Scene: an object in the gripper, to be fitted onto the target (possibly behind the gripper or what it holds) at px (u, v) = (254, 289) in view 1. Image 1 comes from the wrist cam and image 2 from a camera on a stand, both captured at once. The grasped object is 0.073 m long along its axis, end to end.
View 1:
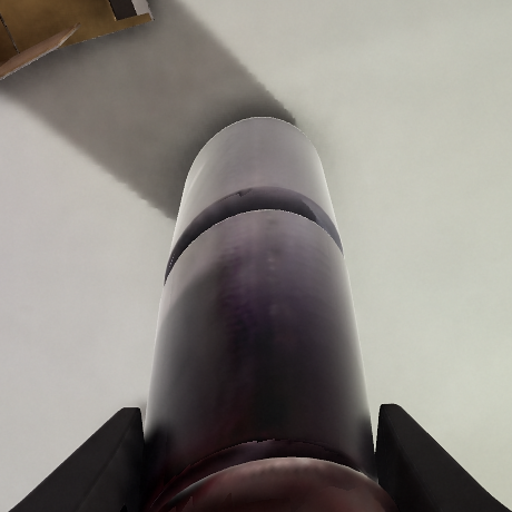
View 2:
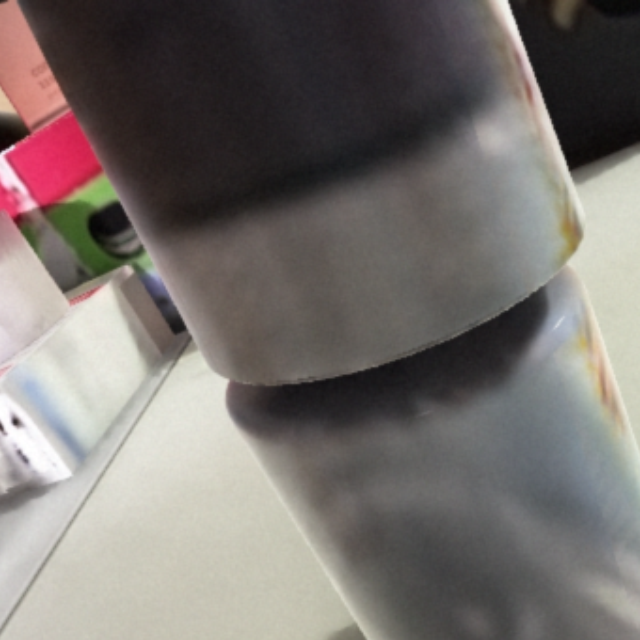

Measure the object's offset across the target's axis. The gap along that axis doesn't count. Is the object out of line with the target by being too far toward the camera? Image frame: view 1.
No

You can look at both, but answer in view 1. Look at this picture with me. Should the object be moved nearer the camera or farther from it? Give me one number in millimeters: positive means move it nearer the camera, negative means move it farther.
+1.8 mm

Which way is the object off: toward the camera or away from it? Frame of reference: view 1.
Away from the camera, 1.8 mm.
